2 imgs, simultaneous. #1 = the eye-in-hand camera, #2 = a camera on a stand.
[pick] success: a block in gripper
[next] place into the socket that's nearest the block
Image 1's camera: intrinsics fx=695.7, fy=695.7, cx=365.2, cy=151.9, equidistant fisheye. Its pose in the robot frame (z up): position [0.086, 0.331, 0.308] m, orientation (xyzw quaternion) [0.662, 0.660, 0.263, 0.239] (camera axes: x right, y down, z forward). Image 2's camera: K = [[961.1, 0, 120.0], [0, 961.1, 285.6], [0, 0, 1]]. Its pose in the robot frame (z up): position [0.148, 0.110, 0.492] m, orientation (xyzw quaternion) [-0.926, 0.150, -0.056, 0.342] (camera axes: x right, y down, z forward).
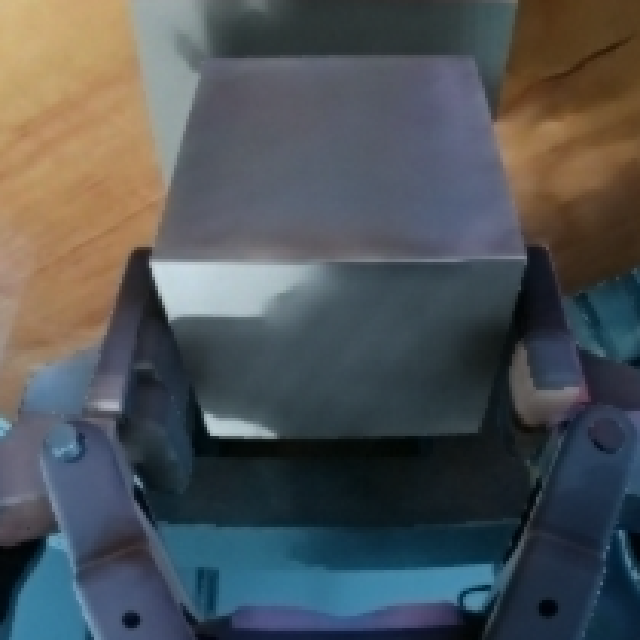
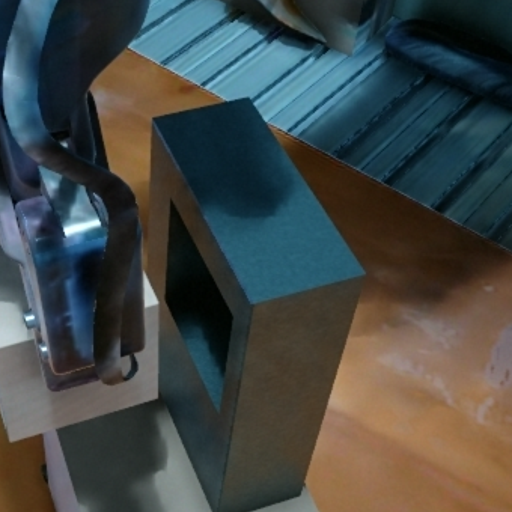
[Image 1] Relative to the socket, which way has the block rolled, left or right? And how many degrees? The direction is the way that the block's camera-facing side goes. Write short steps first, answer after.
Across its leading end, its midline runs from (222, 330) to (464, 327)
Matched to the socket, that would run from (222, 330) to (464, 326)
So it's rolled about 0°
So: 0 degrees

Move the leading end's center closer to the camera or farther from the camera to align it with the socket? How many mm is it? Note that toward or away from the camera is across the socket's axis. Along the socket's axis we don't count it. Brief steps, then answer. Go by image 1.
Image 1: leading end at (343, 330), socket at (312, 356)
Image 2: leading end at (132, 294), socket at (195, 307)
Let g be the gap along the axis, d the offset away from image 1's camera, and s the offset to the right in image 1
s ≈ 8.2 mm
In image 1 it looks 5.7 mm out along the axis: 0.53 g + 0.85 d - 0.03 s = 5.7
In image 2 it looks 21.6 mm out along the axis: 0.96 g + 0.21 d + 0.18 s = 21.6
Solving: g = 22.5 mm, d = -7.0 mm
So: 7.0 mm farther

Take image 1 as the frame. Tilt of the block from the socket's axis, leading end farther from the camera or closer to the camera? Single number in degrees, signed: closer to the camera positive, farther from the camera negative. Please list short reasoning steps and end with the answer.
If it were straight, the block would be seen about 34° from end-on
It's seen about 35° from end-on
Its rear end leans 35 - 34 = 1° farther from the camera, so its leading end points closer to the camera
So: 1

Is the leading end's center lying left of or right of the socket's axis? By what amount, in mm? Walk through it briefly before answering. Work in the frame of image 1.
Leading end at (343, 330), socket at (312, 356)
Gap along the axis ≈ 22.5 mm
Pushed straight in, it lands at (344, 376)
Its miss has a component of 30.4 px right
Scale that way ≈ 3.72 px/mm
Offset = 30.4 / 3.72 = 8.2 mm
So: 8.2 mm right

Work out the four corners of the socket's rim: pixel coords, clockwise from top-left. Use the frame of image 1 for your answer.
(214, 270), (416, 268), (434, 455), (190, 455)

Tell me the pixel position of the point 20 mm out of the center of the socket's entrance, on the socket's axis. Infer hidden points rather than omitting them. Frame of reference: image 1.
(308, 314)

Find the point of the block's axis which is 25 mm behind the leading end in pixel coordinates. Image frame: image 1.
(341, 262)

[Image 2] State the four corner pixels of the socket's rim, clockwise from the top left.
(170, 197), (233, 316), (218, 415), (164, 300)

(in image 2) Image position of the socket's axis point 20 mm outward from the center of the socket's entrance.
(145, 320)

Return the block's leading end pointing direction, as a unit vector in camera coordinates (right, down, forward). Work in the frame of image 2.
[0.95, -0.26, 0.19]

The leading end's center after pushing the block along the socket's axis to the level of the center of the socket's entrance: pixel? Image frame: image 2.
(187, 280)
